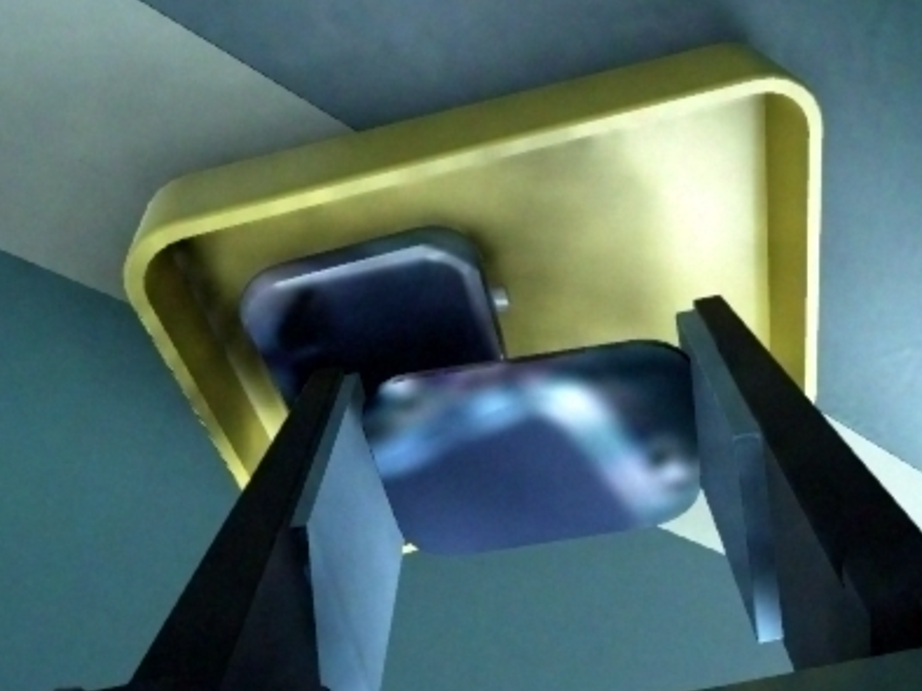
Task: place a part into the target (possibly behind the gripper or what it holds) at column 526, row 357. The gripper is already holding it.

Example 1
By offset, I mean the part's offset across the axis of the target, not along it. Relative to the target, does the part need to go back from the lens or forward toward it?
Forward toward the lens, 8.9 mm.
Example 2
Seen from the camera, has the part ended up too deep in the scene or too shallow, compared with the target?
Too deep
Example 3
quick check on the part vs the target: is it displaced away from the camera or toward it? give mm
away from the camera, 8.9 mm
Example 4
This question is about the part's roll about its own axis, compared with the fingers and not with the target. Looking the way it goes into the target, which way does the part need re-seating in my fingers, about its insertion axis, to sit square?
Counterclockwise
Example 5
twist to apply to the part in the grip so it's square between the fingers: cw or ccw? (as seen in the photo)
ccw
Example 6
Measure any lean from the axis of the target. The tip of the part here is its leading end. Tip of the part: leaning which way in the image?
Right
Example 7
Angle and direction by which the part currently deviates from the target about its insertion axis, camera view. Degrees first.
2.4° clockwise
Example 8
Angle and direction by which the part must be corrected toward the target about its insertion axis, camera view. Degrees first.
2.4° counterclockwise
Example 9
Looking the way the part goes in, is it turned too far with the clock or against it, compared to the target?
With it
